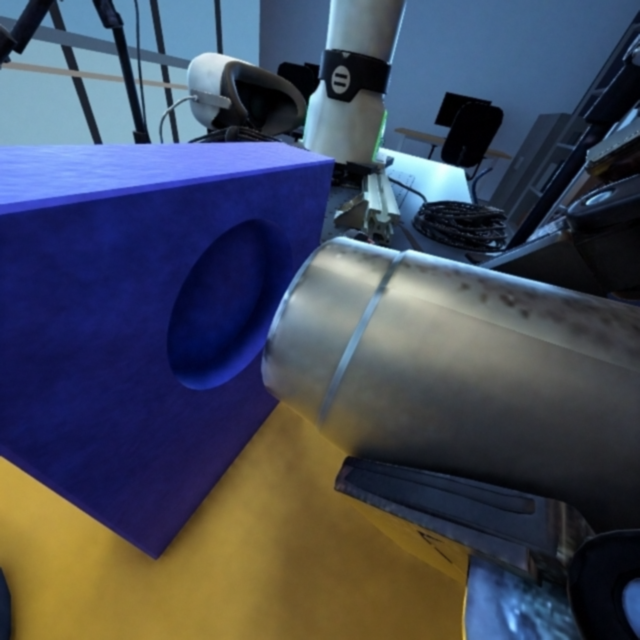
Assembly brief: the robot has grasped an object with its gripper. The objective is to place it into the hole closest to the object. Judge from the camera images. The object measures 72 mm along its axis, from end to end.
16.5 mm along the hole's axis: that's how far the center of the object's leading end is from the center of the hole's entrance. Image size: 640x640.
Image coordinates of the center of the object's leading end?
(307, 316)
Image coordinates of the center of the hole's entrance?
(245, 310)
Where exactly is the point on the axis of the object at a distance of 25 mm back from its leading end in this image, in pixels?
(384, 354)
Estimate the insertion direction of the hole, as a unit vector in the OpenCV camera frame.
[-0.87, -0.42, 0.25]
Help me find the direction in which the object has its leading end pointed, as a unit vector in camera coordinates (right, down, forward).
[-0.87, -0.43, 0.24]
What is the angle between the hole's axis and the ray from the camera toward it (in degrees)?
60
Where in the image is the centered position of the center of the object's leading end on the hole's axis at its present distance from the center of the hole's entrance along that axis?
(292, 334)
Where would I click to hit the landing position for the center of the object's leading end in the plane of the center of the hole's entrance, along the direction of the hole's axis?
(262, 294)
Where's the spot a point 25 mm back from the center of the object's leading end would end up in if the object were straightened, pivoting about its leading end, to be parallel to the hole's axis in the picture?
(384, 354)
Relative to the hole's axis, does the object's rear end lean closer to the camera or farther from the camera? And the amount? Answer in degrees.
1° farther
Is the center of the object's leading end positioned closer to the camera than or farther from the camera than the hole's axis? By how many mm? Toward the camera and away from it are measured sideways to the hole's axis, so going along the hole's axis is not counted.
5.1 mm farther
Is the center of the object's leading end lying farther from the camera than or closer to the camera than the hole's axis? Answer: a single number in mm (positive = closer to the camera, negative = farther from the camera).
-5.1
